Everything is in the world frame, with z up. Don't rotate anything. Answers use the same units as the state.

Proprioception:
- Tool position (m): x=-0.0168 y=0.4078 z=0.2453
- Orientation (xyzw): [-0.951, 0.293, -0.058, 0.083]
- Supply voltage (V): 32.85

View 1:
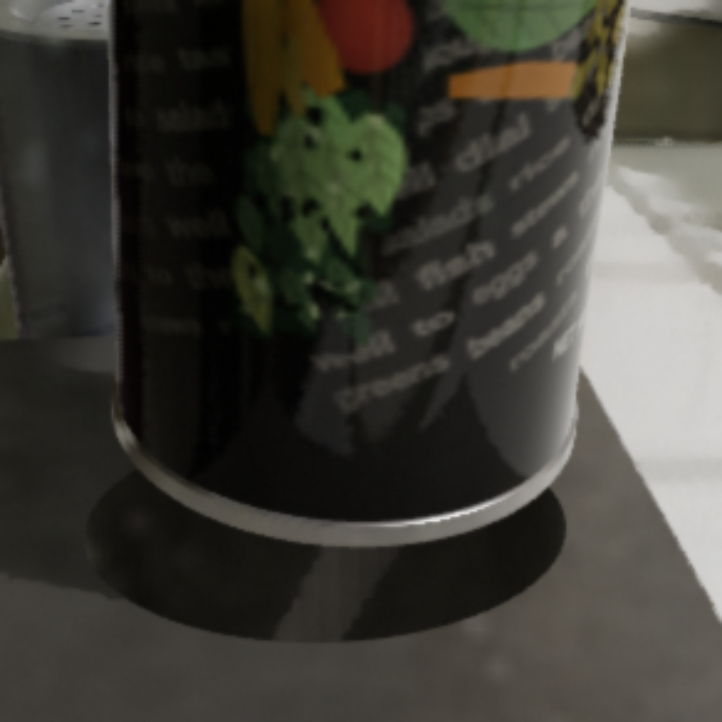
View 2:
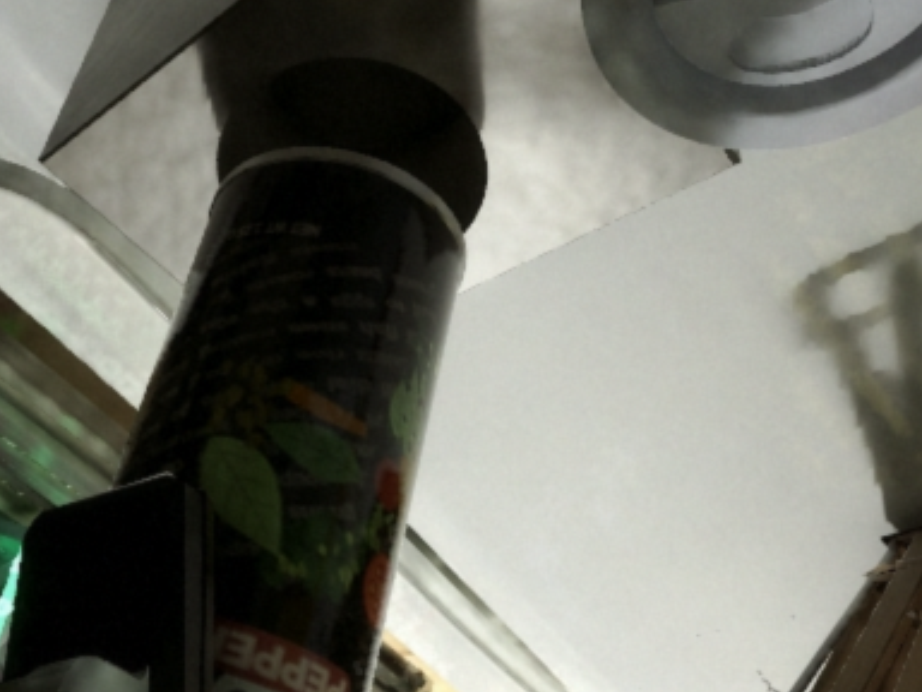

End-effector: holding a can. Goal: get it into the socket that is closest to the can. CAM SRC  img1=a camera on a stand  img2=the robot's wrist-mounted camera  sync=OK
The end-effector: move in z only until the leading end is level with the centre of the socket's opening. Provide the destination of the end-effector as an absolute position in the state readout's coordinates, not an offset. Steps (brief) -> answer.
Now at x=-0.0168 y=0.4078 z=0.2453
Move by x=0.0000 y=0.0000 z=-0.0120
x: -0.0168 + 0.0000 = -0.0168
y: 0.4078 + 0.0000 = 0.4078
z: 0.2453 - 0.0120 = 0.2333
So: x=-0.0168 y=0.4078 z=0.2333
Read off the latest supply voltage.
32.85 V
